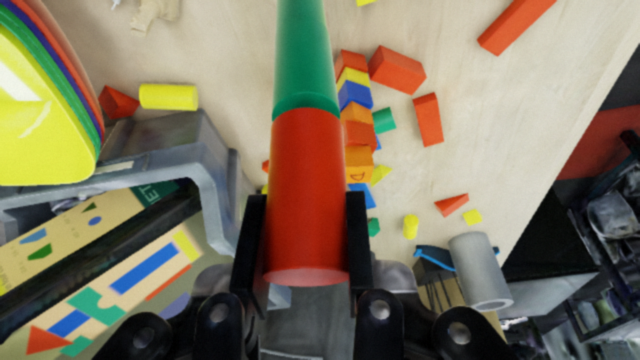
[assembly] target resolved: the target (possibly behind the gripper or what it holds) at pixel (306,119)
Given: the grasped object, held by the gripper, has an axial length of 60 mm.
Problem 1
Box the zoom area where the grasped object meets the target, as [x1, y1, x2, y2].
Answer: [150, 50, 460, 360]
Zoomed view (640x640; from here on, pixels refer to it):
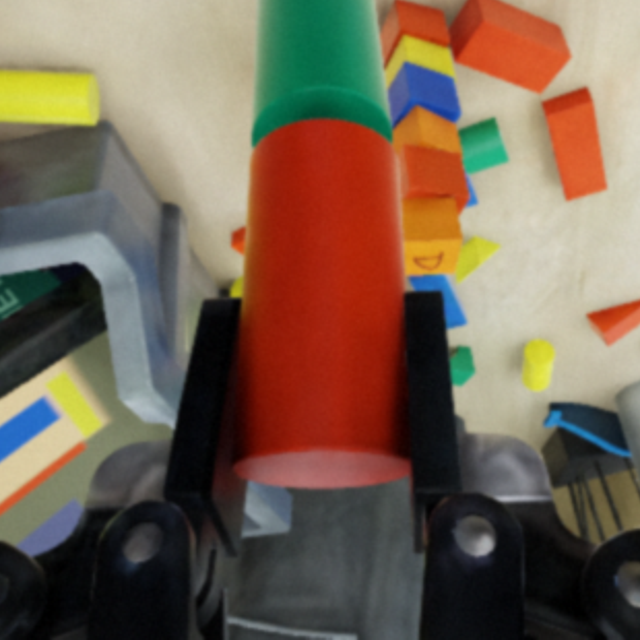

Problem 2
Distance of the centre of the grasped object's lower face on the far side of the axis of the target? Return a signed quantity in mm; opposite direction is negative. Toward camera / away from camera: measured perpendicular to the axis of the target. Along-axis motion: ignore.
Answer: -1.8

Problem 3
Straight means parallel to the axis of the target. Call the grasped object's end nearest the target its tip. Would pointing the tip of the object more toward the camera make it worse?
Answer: Yes

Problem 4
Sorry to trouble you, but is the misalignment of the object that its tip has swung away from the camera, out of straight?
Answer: No

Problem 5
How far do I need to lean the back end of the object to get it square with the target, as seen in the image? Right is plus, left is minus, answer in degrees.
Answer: 3°

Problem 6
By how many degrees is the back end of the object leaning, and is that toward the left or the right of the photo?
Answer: 3°, toward the left.

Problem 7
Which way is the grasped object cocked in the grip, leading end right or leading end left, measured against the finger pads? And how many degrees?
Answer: 0°

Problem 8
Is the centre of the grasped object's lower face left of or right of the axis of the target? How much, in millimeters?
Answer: right, 0.2 mm

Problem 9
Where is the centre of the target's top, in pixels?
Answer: [322, 144]

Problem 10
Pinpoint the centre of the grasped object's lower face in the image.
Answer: [324, 165]

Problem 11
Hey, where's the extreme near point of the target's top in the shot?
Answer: [319, 86]

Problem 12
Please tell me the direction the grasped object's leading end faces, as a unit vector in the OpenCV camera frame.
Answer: [-0.02, -0.88, 0.47]

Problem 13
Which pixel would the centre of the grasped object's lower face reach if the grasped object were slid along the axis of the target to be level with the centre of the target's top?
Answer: [323, 137]

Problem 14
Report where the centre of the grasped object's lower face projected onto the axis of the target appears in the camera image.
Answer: [324, 172]

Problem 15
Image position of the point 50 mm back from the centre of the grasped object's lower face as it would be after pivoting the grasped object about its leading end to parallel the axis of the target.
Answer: [337, 395]

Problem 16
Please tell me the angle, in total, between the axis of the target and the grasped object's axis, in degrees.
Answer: 9°
